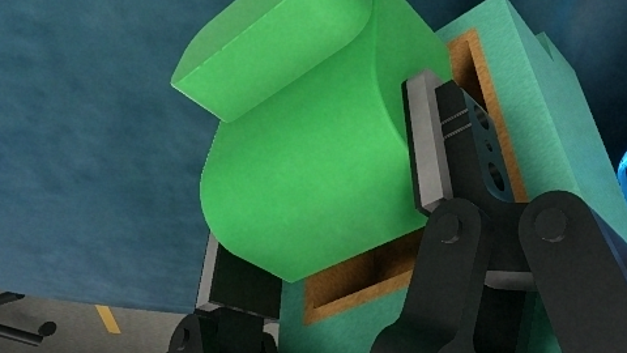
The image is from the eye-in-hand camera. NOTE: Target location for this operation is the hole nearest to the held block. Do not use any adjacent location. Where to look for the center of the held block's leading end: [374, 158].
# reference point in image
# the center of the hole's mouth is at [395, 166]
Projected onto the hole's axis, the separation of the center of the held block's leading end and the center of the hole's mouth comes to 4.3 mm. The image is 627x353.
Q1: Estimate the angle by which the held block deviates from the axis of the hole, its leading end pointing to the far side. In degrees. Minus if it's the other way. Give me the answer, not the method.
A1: -5
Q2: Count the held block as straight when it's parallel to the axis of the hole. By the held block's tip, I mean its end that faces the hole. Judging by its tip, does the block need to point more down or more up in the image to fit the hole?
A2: up
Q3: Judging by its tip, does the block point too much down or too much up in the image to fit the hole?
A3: down
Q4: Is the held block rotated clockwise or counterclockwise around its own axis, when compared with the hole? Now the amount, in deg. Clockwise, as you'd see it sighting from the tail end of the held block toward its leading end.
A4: clockwise, 1°
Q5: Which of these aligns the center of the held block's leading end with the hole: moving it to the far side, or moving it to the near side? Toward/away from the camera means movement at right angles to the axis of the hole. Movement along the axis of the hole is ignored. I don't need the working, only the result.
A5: near side
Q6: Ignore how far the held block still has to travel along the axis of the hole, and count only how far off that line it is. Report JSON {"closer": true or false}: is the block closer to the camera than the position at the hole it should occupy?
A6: {"closer": false}
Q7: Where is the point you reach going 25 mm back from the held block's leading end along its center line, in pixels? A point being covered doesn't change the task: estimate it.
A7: [318, 114]
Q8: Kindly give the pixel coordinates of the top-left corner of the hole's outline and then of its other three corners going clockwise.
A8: [317, 129], [467, 39], [520, 225], [313, 309]
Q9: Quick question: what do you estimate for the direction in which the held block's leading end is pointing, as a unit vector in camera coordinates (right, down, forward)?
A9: [0.61, 0.57, 0.55]
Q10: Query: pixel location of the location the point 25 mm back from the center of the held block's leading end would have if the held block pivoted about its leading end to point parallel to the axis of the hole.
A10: [318, 120]
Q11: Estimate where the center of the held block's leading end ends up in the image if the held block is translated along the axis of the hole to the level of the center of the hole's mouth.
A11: [382, 164]
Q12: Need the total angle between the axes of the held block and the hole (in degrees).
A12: 6°
